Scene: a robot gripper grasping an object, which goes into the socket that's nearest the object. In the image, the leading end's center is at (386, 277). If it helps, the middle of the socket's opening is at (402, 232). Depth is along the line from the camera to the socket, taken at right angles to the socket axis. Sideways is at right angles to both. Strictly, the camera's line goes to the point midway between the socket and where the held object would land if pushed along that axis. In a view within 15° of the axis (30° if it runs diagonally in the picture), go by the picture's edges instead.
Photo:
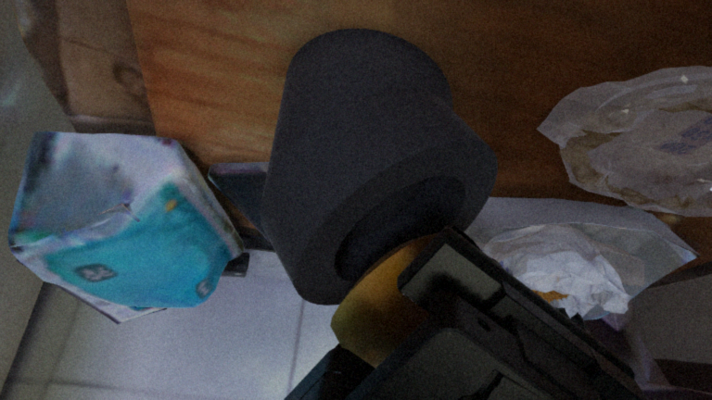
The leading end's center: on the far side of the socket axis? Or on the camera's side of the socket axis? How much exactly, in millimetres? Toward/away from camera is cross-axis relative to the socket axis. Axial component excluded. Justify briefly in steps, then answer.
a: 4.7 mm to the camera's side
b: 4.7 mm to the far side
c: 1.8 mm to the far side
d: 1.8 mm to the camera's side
Leading end at (386, 277), socket at (402, 232)
Gap along the axis ≈ 10.5 mm
Pushed straight in, it lands at (373, 258)
Its miss has a component of 4.5 px away from the camera
Scale that way ≈ 0.96 px/mm
Offset = 4.5 / 0.96 = 4.7 mm
Final answer: b
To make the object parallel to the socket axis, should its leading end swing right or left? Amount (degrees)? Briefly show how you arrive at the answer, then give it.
Leading end at (386, 277)
20 mm back along its center line: (416, 313)
If it were straight, that would be at (412, 315)
The difference has a component of 5.3 px right
At about 2.46 px/mm, that's 5.3 / 2.46 = 2.2 mm
Its rear end leans asin(2.2 / 20) = 6° that way, so its leading end points left
Final answer: Right, 6 degrees
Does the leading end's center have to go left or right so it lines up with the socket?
Right
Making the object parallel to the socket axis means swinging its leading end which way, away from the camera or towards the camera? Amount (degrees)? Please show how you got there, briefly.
Leading end at (386, 277)
20 mm back along its center line: (416, 313)
If it were straight, that would be at (412, 315)
The difference has a component of 0.9 px away from the camera
At about 0.71 px/mm, that's 0.9 / 0.71 = 1.3 mm
Its rear end leans asin(1.3 / 20) = 4° that way, so its leading end points towards the camera
Final answer: Away, 4 degrees
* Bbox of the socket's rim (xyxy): [333, 175, 465, 282]
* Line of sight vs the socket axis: 65 degrees
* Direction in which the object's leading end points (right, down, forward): [-0.60, -0.66, 0.46]
